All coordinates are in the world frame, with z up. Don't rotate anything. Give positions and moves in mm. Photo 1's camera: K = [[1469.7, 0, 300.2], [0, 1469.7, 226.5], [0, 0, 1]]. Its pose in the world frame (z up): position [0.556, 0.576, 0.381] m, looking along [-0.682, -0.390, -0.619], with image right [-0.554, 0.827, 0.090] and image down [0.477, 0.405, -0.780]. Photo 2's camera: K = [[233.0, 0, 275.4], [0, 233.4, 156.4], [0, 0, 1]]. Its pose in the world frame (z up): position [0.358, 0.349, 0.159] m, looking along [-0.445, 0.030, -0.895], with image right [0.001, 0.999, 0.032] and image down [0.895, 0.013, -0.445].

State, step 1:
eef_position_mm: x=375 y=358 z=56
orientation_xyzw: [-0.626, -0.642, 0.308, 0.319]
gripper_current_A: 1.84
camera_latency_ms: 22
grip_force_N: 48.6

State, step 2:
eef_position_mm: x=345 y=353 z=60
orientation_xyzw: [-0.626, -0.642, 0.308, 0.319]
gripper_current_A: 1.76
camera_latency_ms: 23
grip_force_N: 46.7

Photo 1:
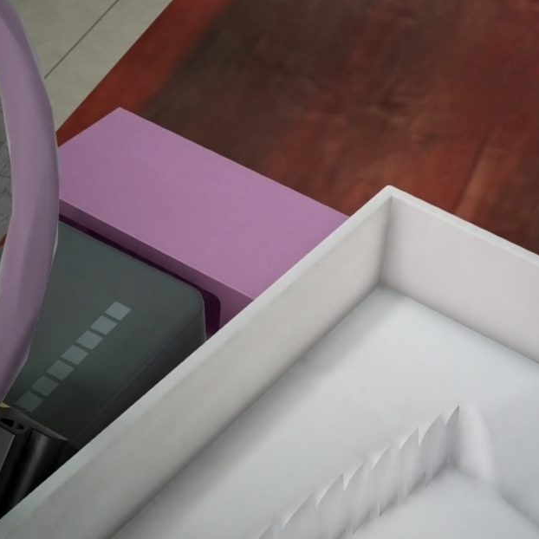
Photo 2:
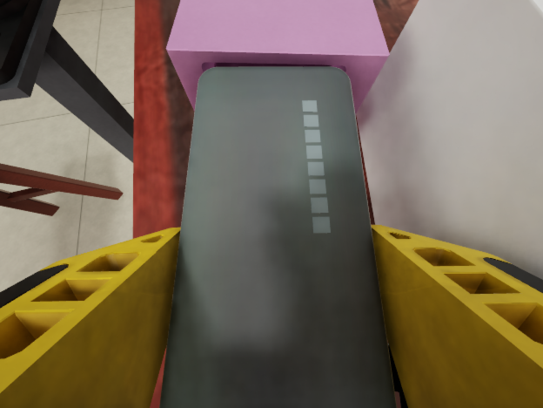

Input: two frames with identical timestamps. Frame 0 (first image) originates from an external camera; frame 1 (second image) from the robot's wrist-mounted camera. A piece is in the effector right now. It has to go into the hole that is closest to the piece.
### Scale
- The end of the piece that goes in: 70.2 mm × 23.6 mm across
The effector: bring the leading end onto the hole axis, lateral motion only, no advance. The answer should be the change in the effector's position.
x=0 y=0 z=-3
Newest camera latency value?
23 ms
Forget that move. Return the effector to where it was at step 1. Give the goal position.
x=375 y=358 z=56
